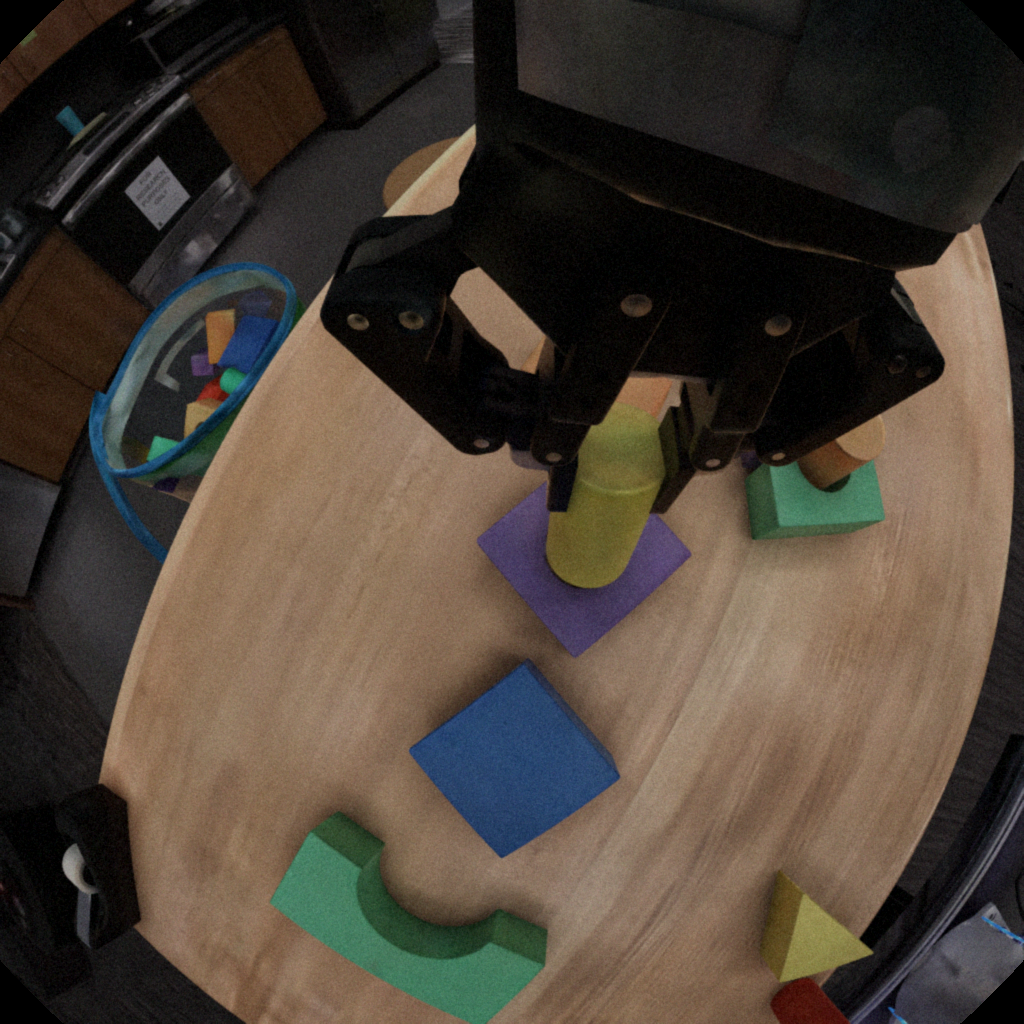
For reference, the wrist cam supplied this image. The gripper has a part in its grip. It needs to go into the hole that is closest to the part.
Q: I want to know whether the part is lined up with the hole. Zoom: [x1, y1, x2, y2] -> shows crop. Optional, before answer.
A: [470, 430, 740, 700]
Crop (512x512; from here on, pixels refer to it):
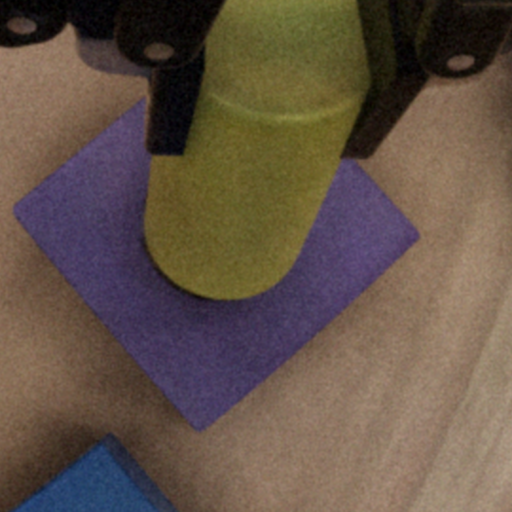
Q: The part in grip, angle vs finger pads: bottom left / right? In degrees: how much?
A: 0°
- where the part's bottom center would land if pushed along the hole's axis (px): (221, 233)
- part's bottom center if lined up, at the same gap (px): (219, 216)
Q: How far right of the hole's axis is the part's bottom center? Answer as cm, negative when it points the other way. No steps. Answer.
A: 0.10
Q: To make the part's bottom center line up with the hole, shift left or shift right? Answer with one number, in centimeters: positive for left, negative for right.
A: 0.10
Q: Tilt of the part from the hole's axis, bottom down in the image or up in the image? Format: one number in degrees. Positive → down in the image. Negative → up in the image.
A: 18
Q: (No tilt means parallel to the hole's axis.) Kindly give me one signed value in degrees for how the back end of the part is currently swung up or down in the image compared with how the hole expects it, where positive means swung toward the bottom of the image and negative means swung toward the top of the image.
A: -18°
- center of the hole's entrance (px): (216, 223)
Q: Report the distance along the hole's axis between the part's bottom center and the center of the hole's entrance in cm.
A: Unclear when looking along the axis: roughly 0.00 to 1.50 cm. A look from the side would help.
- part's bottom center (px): (223, 227)
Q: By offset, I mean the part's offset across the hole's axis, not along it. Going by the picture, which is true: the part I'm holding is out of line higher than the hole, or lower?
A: lower
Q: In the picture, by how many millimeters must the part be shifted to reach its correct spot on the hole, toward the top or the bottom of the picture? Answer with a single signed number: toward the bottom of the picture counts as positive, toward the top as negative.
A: -2.7 mm
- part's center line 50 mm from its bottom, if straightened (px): (238, 185)
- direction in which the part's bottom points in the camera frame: [0.01, 0.52, 0.85]
